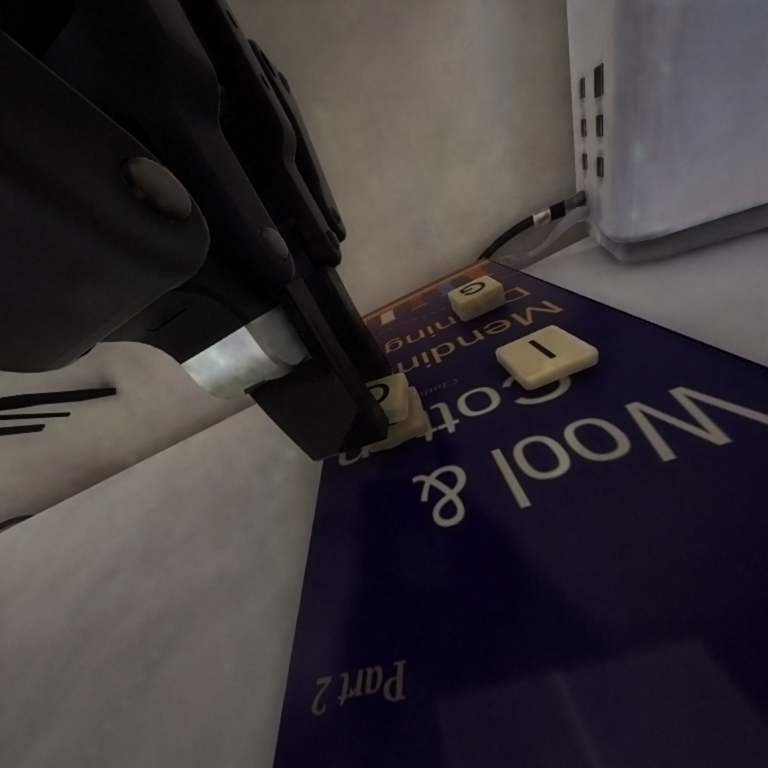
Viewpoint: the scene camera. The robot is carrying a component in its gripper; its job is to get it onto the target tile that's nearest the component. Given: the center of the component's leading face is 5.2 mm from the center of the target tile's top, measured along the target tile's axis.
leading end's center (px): [378, 406]
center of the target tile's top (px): [390, 412]
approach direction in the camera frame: [0.42, 0.74, 0.52]
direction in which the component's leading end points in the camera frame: [0.37, 0.80, 0.46]
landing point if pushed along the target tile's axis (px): [385, 418]
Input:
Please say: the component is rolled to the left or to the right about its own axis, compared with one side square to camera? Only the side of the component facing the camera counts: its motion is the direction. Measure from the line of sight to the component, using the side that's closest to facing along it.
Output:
left
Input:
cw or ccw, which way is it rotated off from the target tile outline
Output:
cw
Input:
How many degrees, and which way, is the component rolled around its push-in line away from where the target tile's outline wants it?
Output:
7° clockwise.
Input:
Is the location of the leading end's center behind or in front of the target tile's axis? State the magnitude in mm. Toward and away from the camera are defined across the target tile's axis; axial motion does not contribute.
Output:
in front, 1.3 mm
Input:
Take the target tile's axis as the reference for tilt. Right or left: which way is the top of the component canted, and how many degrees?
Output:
Right, 5 degrees
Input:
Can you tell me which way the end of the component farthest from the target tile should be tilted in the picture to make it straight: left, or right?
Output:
Left
